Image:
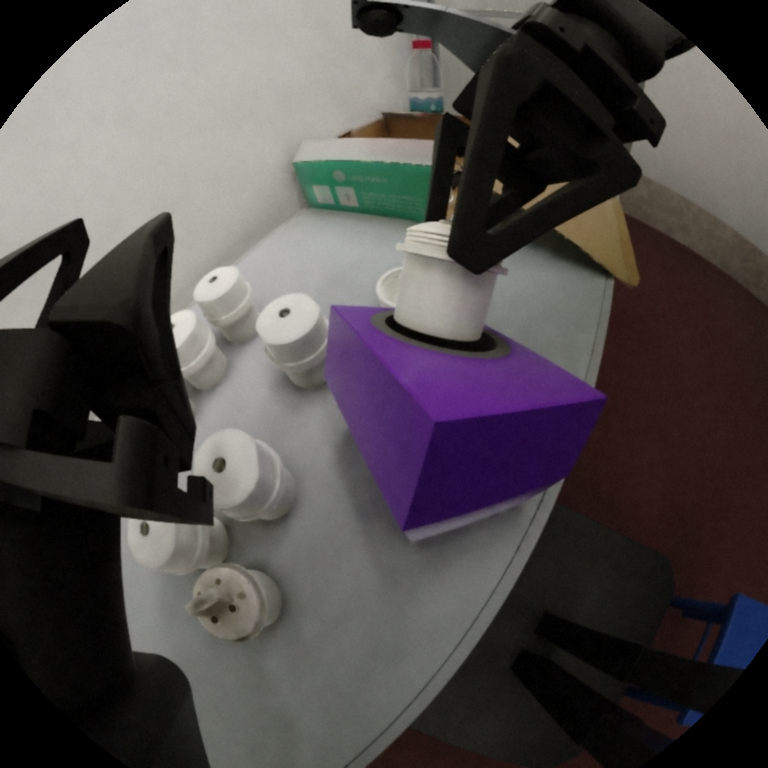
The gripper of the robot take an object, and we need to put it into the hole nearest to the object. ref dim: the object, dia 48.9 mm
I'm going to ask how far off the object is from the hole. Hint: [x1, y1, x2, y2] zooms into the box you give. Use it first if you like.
[320, 190, 570, 440]
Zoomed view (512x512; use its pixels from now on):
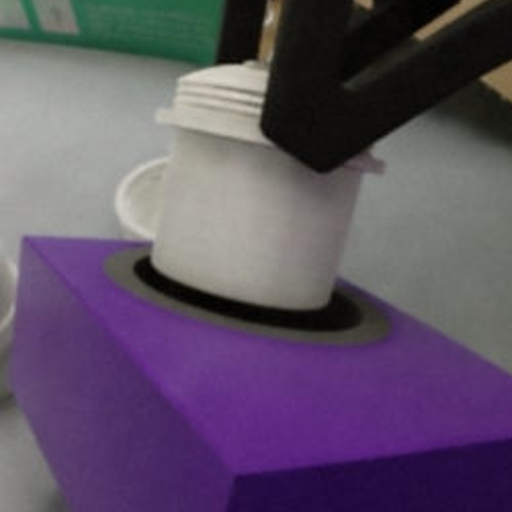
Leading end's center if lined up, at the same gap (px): (250, 281)
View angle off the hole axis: 75.8 deg
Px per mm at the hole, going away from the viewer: 1.1
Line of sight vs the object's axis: 77.8 deg
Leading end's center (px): (239, 280)
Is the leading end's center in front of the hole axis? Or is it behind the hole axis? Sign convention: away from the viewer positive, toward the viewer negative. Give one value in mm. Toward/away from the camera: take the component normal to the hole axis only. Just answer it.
-1.0
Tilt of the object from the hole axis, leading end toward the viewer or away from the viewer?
Toward
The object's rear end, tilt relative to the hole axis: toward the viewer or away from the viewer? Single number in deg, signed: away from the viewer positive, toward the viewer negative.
1.6
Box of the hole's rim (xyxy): [133, 253, 363, 331]
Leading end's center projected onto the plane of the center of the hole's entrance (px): (238, 285)
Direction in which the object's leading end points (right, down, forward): [-0.17, 0.89, 0.41]
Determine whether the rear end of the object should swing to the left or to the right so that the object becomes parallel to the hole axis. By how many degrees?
1.0 deg left
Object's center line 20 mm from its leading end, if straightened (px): (258, 191)
